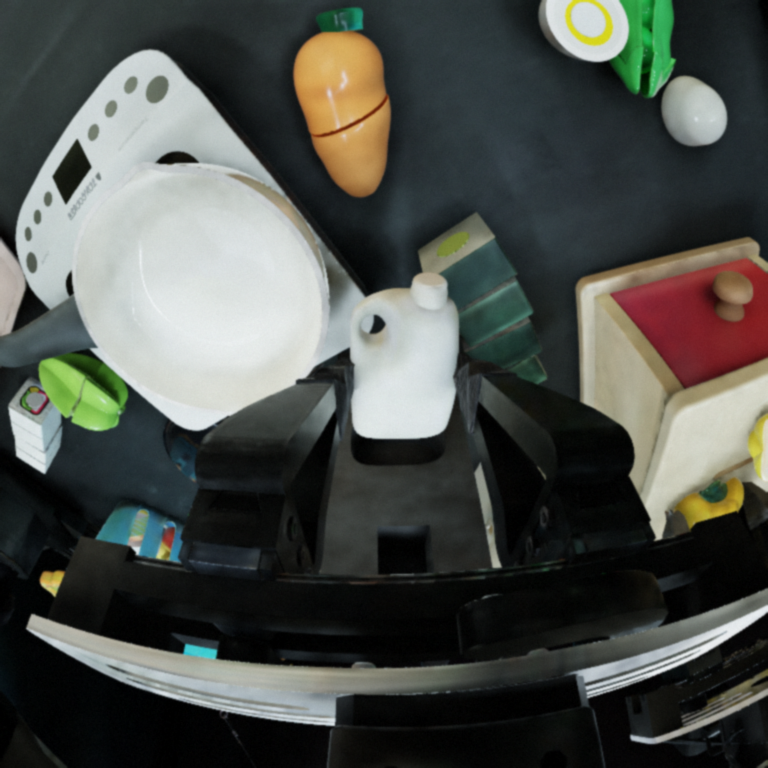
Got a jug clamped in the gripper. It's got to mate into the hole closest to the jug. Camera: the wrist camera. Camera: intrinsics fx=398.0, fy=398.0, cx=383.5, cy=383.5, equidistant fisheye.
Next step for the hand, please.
Tilt the jug's back end 2 deg further from the camera, pivoting on its leading end. Shift the jug 1.8 mm further from the camera. Then slide it straight in.
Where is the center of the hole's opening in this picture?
[398, 440]
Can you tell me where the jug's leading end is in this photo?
[399, 415]
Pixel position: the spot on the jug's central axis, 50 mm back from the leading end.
[408, 323]
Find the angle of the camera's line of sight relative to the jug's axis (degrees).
42 deg
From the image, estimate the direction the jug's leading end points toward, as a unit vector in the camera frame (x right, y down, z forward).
[-0.03, 0.72, 0.69]
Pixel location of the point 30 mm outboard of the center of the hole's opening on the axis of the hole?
[401, 394]
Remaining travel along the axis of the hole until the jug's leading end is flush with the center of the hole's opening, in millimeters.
18.7 mm
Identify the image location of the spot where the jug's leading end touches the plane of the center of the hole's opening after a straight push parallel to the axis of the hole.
[398, 443]
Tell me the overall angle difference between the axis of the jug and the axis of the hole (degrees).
2 deg
